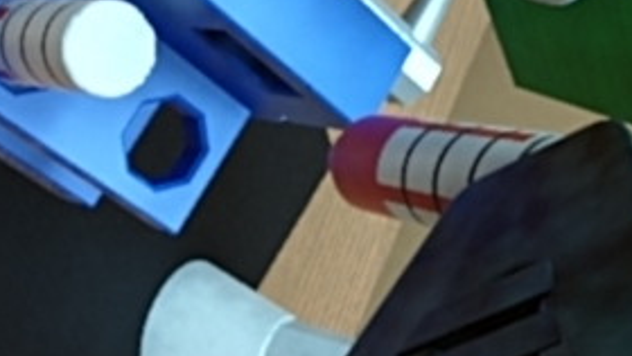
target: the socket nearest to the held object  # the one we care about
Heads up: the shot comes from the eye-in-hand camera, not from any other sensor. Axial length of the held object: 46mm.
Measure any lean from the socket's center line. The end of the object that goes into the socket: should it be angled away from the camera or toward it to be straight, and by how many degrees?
Toward the camera, 11°

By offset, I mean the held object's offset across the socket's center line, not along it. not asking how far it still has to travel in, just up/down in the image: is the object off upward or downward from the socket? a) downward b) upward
b
